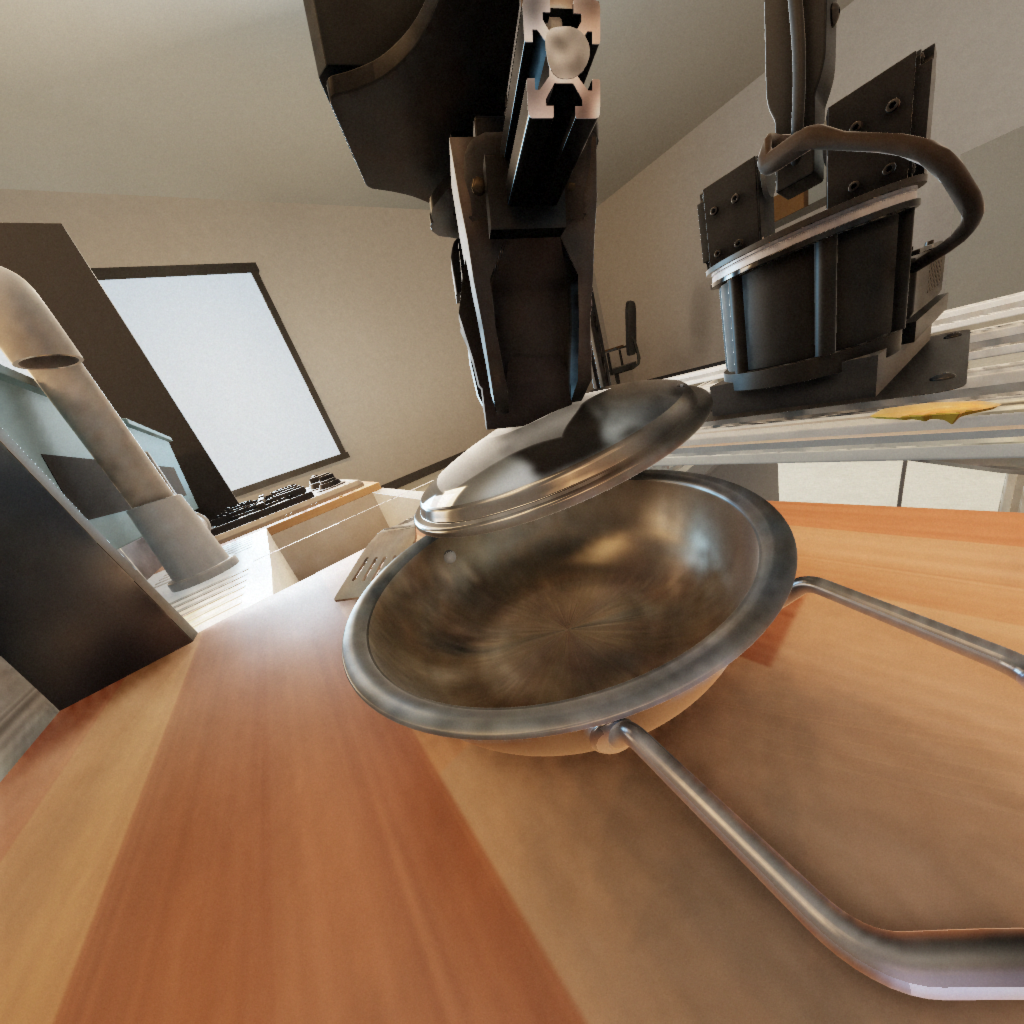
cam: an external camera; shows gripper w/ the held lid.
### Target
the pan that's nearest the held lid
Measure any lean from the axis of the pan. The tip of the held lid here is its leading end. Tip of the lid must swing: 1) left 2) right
1
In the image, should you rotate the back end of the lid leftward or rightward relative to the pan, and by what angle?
Rightward, 7.0°
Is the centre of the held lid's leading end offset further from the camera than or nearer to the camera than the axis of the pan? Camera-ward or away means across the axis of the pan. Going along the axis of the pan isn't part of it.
Further
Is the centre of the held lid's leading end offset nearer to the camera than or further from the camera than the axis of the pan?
Further
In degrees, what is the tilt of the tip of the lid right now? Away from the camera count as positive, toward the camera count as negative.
+1.8°
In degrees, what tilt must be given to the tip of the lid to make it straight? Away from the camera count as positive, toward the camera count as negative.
-1.8°
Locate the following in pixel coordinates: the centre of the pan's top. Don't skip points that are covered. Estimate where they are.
[539, 539]
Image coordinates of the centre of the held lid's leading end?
[547, 456]
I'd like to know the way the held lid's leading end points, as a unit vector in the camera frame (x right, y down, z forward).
[0.41, 0.84, 0.34]
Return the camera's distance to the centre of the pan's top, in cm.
8.2 cm
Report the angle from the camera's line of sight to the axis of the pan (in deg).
64.8
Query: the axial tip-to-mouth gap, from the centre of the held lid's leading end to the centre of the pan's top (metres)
0.0137
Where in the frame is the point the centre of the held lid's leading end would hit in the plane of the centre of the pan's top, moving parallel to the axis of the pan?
[558, 495]
